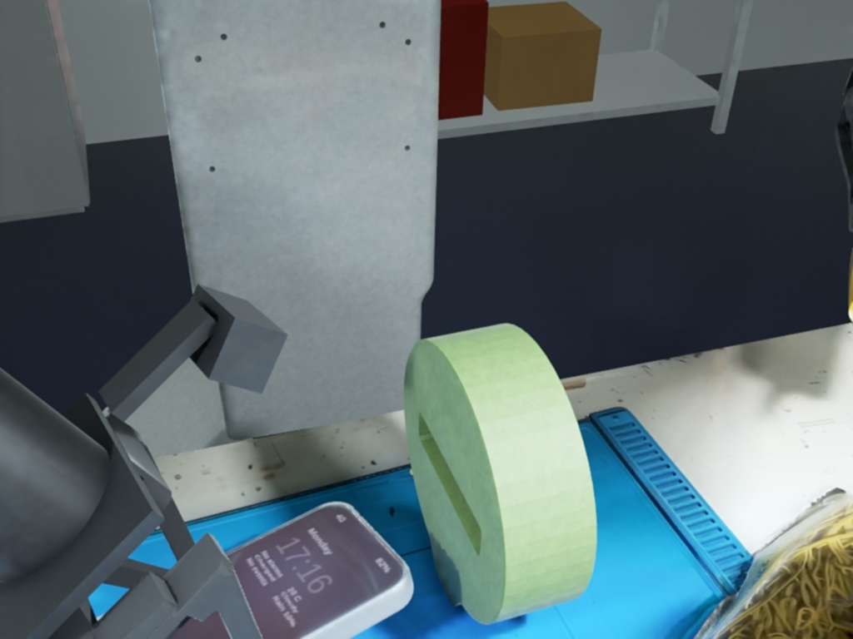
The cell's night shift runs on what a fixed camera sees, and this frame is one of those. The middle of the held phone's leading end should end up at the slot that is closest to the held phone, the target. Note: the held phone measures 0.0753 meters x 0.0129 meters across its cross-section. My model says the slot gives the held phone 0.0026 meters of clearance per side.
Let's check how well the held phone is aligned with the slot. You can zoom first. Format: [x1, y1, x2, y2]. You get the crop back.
[120, 139, 620, 639]
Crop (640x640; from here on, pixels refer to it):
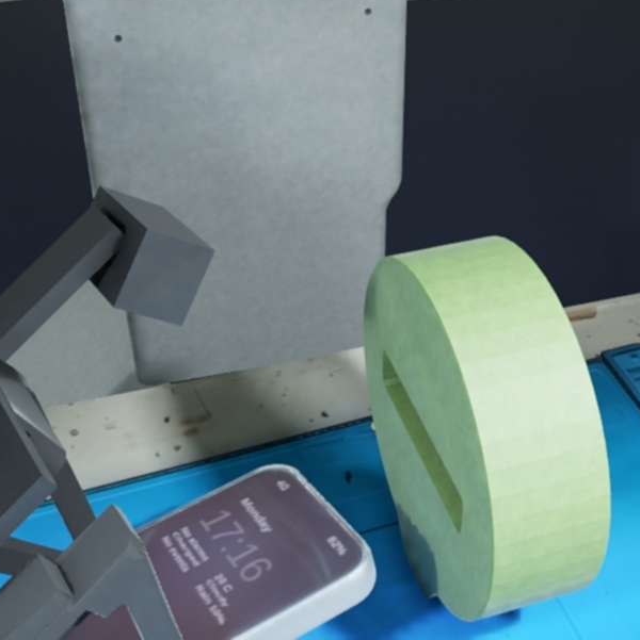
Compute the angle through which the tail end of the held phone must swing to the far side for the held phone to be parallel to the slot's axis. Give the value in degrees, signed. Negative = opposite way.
+5
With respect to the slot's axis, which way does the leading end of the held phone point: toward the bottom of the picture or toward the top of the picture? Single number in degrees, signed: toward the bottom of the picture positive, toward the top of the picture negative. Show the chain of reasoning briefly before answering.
Leading end at (334, 515)
50 mm back along its center line: (205, 584)
If it were straight, that would be at (193, 551)
The difference has a component of 34.2 px toward the bottom of the picture
At about 3.03 px/mm, that's 34.2 / 3.03 = 11.3 mm
Its tail end leans asin(11.3 / 50) = 13° that way, so its leading end points toward the top of the picture
=> -13
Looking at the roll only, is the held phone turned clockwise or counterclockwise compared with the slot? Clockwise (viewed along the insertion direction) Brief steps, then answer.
Across its leading end, its midline runs from (330, 502) to (337, 529)
Matched to the slot, that would run from (332, 504) to (336, 526)
So it's rolled about 13° counterclockwise
=> Counterclockwise
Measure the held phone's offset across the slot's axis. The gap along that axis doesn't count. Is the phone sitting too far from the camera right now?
Yes
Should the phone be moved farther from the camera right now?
No
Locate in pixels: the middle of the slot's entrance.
(419, 436)
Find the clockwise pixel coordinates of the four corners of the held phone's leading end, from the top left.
(292, 461), (374, 547), (381, 575), (299, 487)
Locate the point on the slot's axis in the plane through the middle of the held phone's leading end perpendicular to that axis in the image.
(326, 458)
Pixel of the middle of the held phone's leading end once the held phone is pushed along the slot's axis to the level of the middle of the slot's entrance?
(425, 492)
